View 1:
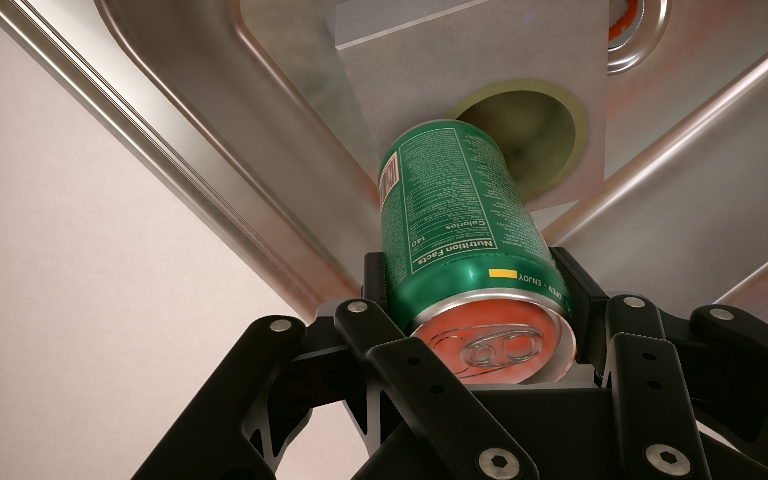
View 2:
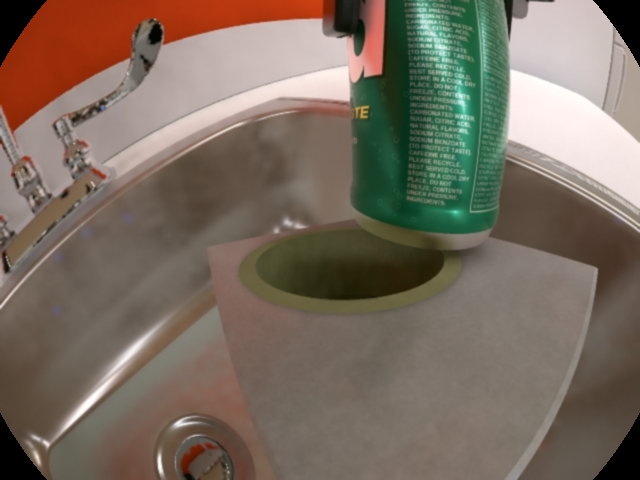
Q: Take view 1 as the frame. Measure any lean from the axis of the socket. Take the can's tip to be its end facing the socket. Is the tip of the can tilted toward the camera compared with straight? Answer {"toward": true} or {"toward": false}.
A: {"toward": false}

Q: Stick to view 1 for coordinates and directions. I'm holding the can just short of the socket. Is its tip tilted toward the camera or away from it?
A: Away from the camera.

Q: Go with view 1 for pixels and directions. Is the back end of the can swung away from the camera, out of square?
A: No

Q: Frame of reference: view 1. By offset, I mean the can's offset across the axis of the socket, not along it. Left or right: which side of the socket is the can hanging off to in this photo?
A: left

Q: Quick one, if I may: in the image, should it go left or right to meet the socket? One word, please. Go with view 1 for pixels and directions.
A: right

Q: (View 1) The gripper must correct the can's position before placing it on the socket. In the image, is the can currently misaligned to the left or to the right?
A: To the left

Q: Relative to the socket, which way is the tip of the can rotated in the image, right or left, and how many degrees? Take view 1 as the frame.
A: Left, 2 degrees

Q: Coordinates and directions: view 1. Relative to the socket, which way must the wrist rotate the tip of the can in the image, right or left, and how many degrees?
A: Right, 2 degrees

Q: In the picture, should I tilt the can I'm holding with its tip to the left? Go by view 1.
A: No
